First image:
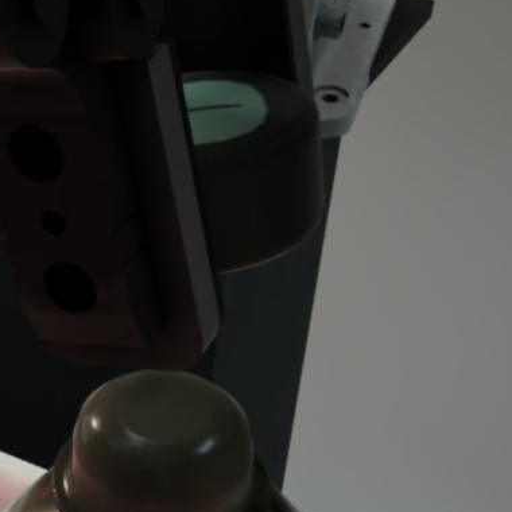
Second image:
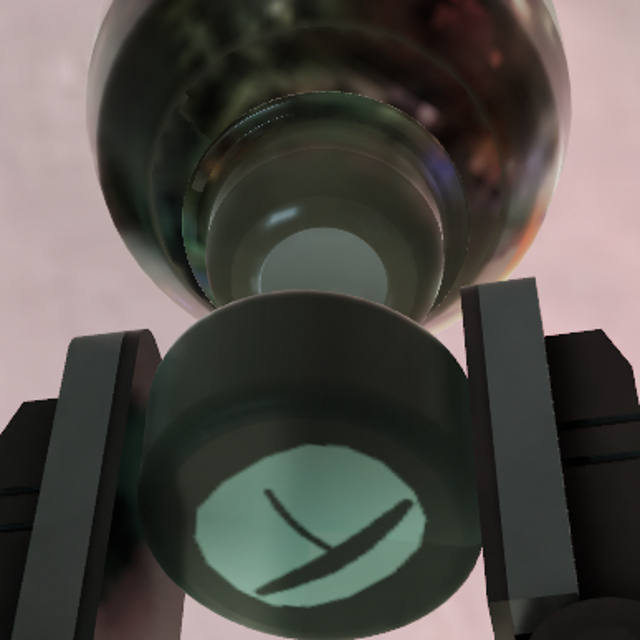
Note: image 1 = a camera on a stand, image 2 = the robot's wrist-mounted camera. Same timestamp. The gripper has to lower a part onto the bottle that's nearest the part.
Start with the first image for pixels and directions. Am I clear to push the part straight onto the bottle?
No. Tilt the part's rear end 8.4° right and 5.0° towards the camera, pivoting on its leading end. Shift the part 2.8 mm left and 2.2 mm away from the camera. Then guide it straight on.
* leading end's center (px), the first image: (203, 224)
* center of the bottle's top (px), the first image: (165, 409)
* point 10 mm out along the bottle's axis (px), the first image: (169, 354)
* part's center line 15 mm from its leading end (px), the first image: (195, 112)
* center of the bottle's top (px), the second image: (323, 284)
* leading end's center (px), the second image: (314, 410)
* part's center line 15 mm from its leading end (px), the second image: (307, 528)
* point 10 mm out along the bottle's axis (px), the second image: (319, 327)
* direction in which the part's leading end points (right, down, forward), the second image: [0.05, -0.53, 0.85]
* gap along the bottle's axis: 32.8 mm
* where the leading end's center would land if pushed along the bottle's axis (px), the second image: (327, 254)
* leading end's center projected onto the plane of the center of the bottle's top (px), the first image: (184, 421)

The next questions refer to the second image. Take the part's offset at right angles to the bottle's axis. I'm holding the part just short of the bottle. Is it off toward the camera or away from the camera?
It's off toward the camera.

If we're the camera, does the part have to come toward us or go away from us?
away from us
